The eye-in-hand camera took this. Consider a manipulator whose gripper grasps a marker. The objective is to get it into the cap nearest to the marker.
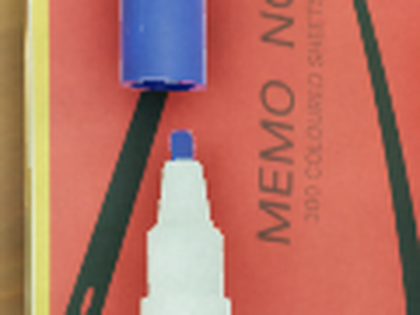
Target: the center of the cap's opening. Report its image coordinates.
[163, 85]
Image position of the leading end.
[181, 131]
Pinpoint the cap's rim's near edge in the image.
[163, 80]
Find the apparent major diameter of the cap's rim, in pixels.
70 px
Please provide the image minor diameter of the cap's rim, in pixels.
10 px
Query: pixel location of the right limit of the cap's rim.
[198, 87]
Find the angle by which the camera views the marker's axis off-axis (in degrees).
70.7 degrees
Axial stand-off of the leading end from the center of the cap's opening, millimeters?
9.2 mm
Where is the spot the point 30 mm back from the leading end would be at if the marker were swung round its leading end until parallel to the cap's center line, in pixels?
[176, 305]
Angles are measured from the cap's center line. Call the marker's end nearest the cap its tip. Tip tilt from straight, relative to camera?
14.2° away from the camera.
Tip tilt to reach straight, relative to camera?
14.2° toward the camera.
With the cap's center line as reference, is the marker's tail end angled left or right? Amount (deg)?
right, 2.7 degrees
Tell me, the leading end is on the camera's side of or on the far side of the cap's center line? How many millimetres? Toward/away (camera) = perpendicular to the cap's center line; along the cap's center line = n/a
Unclear from this view: somewhere between 18.0 mm to the camera's side and 1.0 mm to the far side. A closer look or another angle would help.
